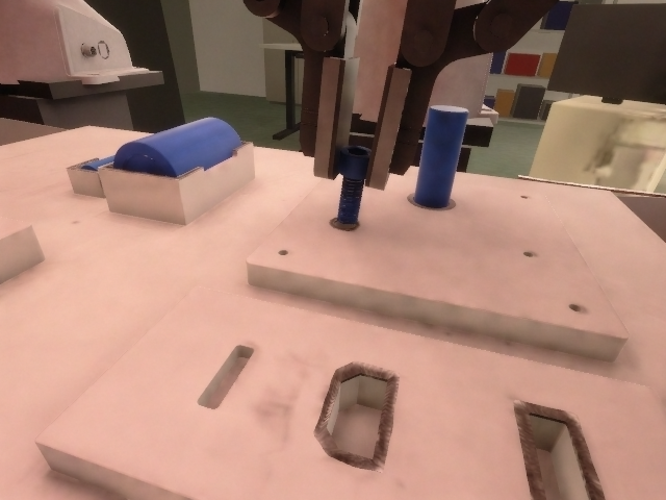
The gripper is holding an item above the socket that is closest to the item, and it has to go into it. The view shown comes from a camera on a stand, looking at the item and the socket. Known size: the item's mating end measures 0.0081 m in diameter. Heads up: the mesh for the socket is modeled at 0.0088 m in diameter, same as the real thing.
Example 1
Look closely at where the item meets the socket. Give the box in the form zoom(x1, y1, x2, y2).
zoom(300, 150, 420, 270)
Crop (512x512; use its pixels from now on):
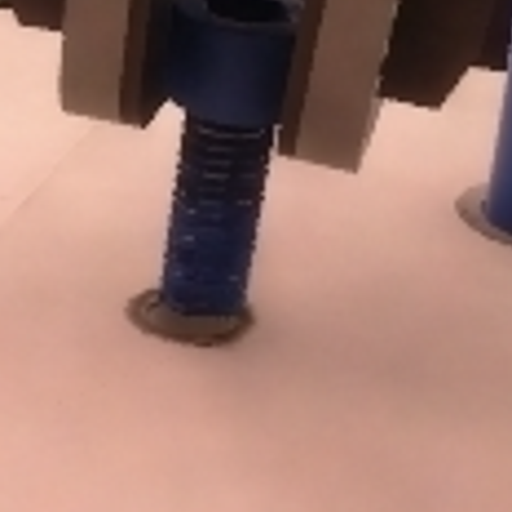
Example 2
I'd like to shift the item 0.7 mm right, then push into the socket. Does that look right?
Not yet. That move goes the wrong way. Swing the item's tail end 4° left and 5° to the far side, pivoting on its leading end. Move the item 0.7 mm left. Then slide it straight in.
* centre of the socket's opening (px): [193, 314]
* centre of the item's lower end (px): [201, 299]
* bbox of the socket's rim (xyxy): [146, 294, 240, 336]
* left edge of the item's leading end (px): [157, 293]
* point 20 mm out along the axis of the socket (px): [207, 106]
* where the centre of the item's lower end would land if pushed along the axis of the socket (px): [200, 317]
